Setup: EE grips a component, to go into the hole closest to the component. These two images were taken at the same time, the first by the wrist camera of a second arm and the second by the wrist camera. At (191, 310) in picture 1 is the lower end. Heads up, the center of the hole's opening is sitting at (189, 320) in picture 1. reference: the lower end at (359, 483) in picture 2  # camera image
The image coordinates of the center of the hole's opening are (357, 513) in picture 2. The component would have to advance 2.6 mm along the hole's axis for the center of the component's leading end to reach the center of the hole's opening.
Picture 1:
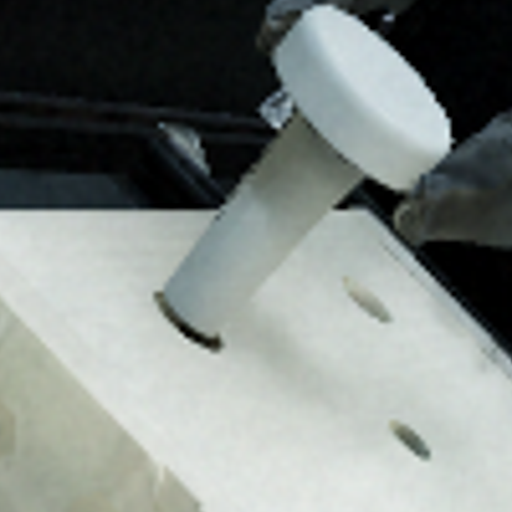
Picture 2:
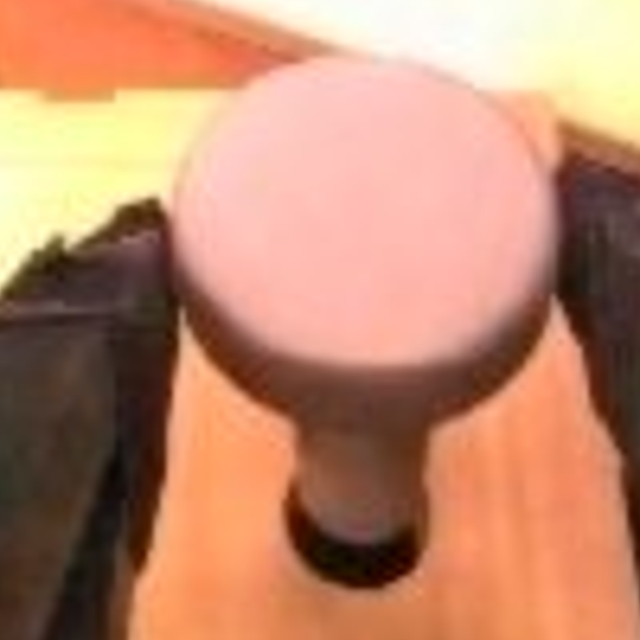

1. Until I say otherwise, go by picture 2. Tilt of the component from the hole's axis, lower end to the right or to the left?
Right
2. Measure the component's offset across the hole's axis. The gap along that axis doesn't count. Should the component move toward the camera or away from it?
toward
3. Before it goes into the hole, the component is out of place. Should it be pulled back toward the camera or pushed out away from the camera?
Pulled back
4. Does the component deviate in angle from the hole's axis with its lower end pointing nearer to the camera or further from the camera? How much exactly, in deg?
Nearer, 2 degrees
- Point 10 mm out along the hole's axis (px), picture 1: (220, 280)
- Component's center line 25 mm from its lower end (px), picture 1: (273, 210)
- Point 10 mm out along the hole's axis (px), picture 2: (363, 478)
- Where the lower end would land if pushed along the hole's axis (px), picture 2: (358, 492)
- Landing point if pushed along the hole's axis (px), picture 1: (183, 320)
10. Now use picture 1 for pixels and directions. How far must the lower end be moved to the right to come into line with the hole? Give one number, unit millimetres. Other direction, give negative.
+1
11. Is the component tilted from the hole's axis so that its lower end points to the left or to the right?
Left
